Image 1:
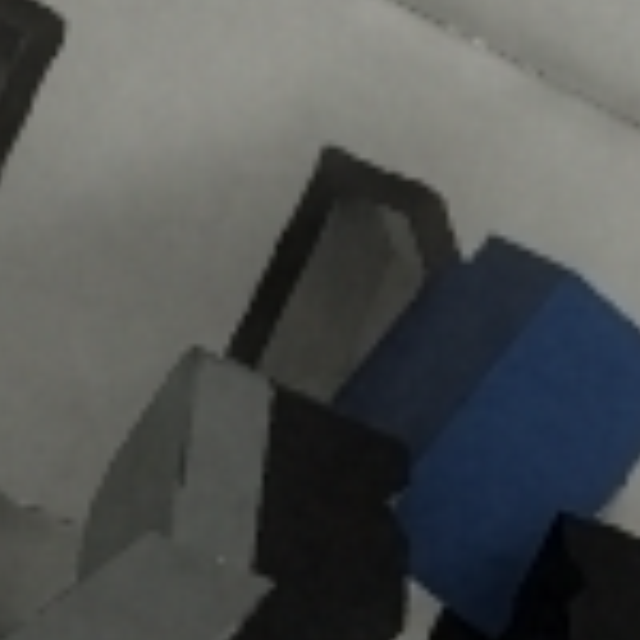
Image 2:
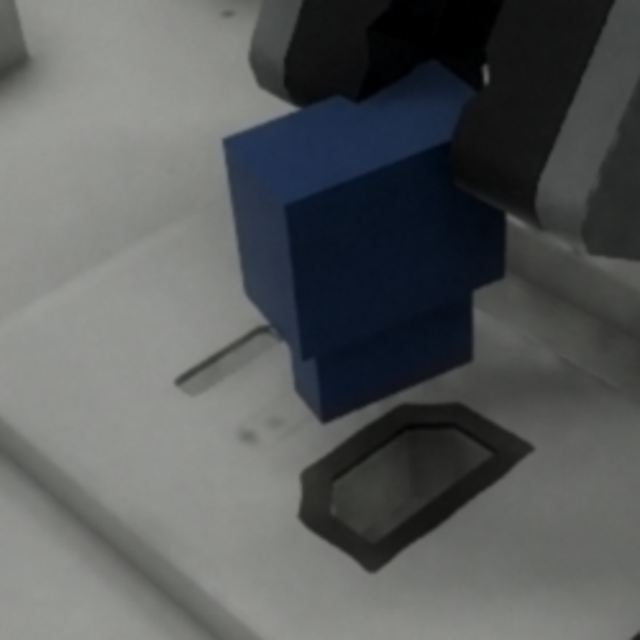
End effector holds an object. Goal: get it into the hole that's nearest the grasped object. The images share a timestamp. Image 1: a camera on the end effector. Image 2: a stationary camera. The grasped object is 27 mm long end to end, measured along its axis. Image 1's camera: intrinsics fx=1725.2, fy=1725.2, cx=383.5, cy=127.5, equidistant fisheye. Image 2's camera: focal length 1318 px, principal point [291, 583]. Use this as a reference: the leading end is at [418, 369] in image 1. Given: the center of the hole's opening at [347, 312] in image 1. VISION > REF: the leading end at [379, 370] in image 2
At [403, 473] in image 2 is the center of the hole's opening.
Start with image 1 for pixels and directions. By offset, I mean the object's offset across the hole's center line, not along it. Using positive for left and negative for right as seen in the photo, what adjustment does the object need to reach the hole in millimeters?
+3.2 mm
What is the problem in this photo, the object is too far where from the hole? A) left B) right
B
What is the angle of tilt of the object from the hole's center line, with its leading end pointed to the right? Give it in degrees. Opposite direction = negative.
-1
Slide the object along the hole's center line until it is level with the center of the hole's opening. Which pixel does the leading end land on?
[384, 340]
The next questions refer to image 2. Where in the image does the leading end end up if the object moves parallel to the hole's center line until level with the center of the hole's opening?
[382, 450]
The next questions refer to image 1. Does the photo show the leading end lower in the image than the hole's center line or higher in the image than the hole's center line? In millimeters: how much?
Lower, 2.6 mm
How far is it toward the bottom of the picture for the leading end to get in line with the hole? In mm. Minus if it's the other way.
-2.6
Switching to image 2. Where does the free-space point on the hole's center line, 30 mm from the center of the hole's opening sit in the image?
[396, 229]
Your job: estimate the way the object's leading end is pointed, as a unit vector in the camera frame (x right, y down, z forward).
[0.10, 0.64, 0.76]
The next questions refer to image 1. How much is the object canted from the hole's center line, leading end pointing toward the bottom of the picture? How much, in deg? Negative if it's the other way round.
0
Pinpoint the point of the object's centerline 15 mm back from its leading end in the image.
[476, 415]
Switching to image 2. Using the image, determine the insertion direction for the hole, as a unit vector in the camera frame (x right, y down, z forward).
[0.08, 0.64, 0.76]
